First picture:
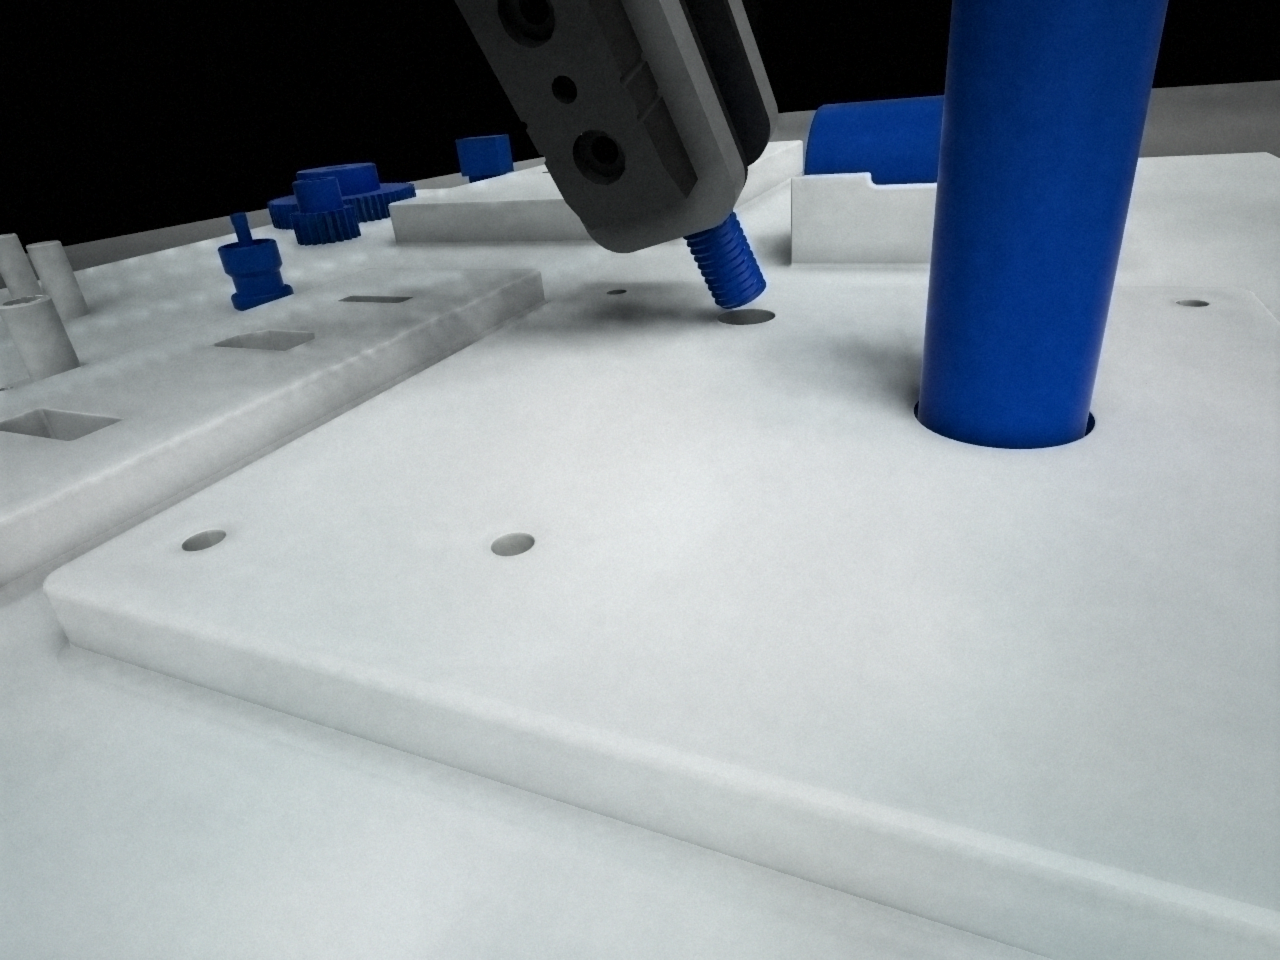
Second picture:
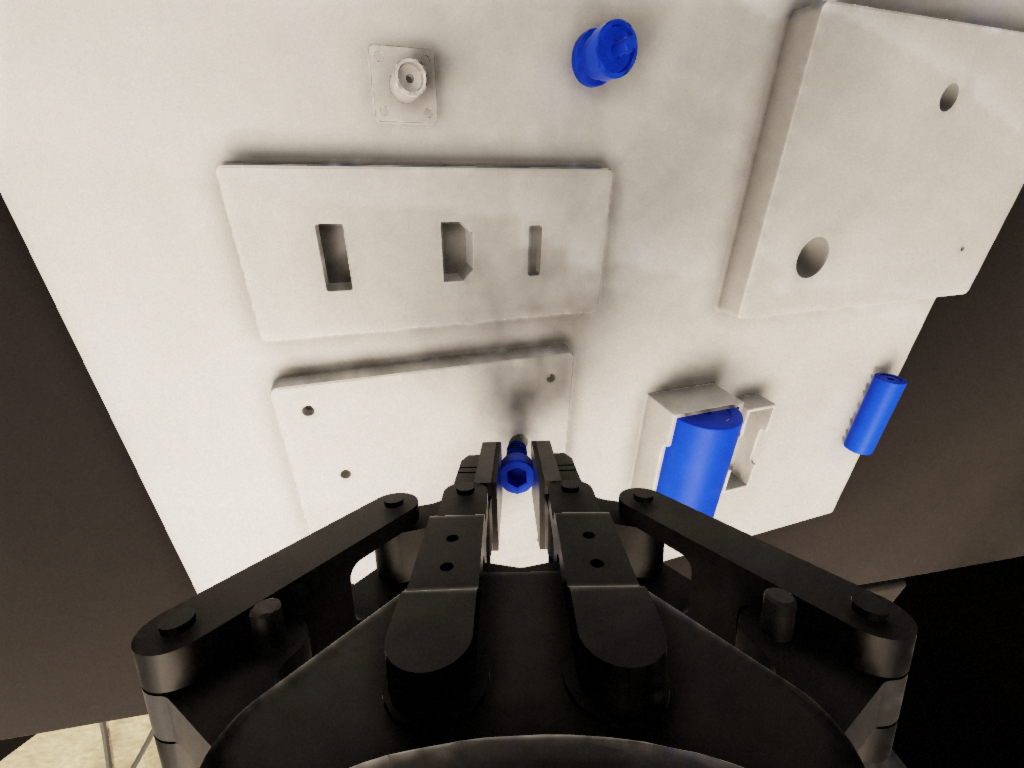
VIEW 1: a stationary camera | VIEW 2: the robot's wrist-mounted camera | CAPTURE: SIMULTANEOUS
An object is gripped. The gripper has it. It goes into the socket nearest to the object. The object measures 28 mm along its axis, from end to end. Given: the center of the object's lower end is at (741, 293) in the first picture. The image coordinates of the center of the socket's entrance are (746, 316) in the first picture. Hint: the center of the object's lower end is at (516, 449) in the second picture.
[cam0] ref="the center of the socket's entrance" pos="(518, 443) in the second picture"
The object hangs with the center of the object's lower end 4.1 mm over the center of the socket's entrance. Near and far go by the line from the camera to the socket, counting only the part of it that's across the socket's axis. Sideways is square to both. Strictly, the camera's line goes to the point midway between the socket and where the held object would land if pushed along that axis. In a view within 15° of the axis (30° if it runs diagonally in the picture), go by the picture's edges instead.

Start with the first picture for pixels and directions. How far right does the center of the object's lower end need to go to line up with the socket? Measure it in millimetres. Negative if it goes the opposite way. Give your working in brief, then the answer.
Leading end at (741, 293), socket at (746, 316)
Gap along the axis ≈ 4.1 mm
Pushed straight in, it lands at (741, 320)
Its miss has a component of 4.5 px left
Scale that way ≈ 6.42 px/mm
Offset = 4.5 / 6.42 = 0.7 mm
Answer: 0.7
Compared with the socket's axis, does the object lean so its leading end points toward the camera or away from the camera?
Away
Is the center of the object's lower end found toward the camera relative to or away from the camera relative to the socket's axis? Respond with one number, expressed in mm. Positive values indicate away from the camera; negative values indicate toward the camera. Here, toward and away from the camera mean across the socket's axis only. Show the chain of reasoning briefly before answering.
The first picture: leading end at (741, 293), socket at (746, 316)
The second picture: leading end at (516, 449), socket at (518, 443)
Let g be the gap along the axis, d the offset away from the first picture's camera, and s the offset to the right in the first picture
s ≈ -0.7 mm
In the first picture it looks 3.4 mm out along the axis: 0.96 g + 0.27 d = 3.4
In the second picture it looks -2.0 mm across the axis (right is positive): 0.99 d - 0.14 s = -2.0
Solving: g = 4.1 mm, d = -2.1 mm
Answer: -2.1
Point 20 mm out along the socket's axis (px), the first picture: (742, 182)
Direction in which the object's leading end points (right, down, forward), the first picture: [0.46, 0.70, 0.55]
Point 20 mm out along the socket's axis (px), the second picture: (535, 472)
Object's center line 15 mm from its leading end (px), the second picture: (516, 463)
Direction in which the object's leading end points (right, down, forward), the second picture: [0.01, -0.20, 0.98]
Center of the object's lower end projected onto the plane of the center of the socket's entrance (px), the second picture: (513, 444)
